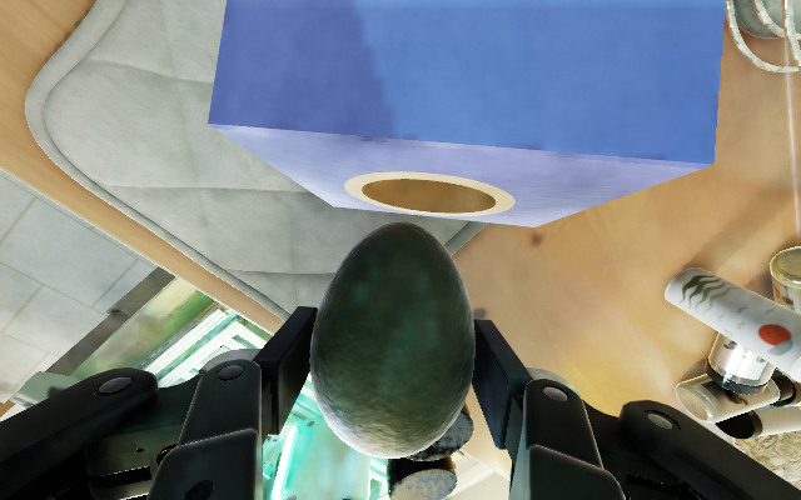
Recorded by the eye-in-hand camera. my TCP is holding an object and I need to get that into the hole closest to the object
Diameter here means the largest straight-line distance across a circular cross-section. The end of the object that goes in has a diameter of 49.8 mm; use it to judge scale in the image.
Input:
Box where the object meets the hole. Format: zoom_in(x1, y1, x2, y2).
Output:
zoom_in(160, 30, 630, 500)
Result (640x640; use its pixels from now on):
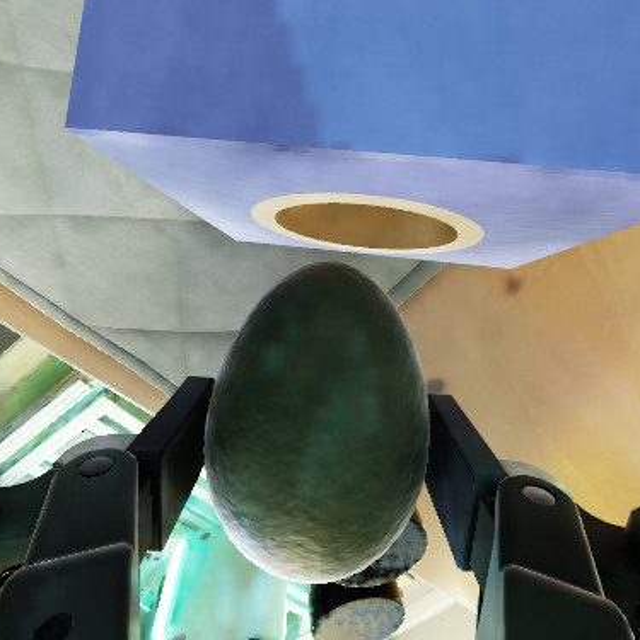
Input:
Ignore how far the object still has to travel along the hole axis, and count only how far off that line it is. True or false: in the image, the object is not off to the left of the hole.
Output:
False
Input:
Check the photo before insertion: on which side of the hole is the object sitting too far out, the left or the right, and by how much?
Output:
The left, 7 mm
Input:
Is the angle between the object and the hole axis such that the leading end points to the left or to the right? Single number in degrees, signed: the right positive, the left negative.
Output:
-1.2
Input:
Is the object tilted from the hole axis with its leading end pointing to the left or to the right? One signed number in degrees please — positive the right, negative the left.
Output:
-1.2
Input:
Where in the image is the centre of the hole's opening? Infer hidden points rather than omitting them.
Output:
x=364, y=230
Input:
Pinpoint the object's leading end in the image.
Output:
x=334, y=260
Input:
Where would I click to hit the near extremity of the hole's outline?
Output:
x=371, y=204
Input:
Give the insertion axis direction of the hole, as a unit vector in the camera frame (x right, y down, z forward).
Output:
[0.12, -0.99, 0.05]
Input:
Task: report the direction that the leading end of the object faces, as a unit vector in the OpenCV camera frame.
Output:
[0.10, -0.99, 0.04]
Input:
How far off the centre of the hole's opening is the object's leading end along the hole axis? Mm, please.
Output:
10 mm
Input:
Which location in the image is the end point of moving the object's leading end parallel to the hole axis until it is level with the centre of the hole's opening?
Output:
x=338, y=226
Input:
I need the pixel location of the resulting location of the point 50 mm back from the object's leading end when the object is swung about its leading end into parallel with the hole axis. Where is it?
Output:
x=312, y=441
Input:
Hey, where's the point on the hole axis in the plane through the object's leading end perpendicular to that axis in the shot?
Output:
x=360, y=264
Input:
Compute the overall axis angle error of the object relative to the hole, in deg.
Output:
1.3°
